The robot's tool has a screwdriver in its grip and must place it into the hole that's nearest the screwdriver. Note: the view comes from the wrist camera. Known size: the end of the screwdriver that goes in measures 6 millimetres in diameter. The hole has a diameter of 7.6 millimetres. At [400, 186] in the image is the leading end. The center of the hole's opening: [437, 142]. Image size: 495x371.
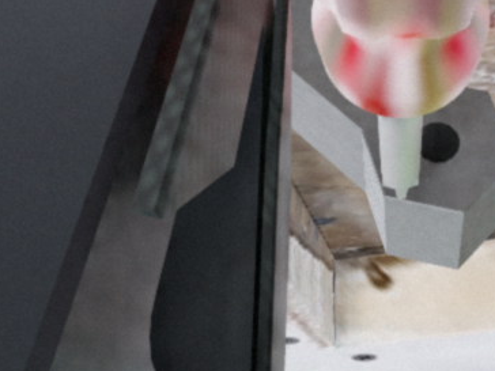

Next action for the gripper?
Swing the screwdriver's rear end 11 degrees away from the camera, pivoting on its leading end. Shift the screwdriver 6.1 mm right and 8.9 mm away from the camera. Then guide it straight in.
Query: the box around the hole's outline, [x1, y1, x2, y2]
[415, 122, 459, 162]
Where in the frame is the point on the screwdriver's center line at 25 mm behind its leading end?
[400, 149]
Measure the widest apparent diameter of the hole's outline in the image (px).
45
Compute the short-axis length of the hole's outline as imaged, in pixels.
40
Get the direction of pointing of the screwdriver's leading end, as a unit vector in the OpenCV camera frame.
[0.06, 0.34, 0.94]
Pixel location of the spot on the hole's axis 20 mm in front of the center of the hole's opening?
[440, 88]
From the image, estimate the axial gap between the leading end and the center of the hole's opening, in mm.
1.5
